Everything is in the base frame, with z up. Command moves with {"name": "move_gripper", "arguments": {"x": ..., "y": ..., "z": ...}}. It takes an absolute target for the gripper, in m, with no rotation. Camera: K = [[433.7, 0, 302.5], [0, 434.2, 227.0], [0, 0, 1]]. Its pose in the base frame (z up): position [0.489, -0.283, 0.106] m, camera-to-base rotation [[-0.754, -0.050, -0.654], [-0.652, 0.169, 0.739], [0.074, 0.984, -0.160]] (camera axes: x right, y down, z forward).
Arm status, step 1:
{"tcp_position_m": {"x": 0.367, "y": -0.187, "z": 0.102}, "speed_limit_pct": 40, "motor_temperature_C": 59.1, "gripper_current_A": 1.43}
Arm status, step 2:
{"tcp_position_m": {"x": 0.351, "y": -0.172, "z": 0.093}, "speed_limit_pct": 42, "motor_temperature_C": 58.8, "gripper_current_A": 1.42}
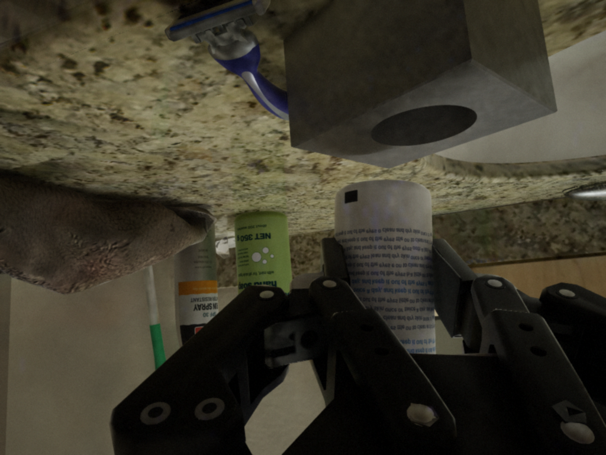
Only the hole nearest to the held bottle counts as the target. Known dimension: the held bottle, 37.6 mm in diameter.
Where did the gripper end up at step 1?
{"x": 0.367, "y": -0.187, "z": 0.102}
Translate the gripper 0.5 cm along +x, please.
{"name": "move_gripper", "arguments": {"x": 0.356, "y": -0.172, "z": 0.093}}
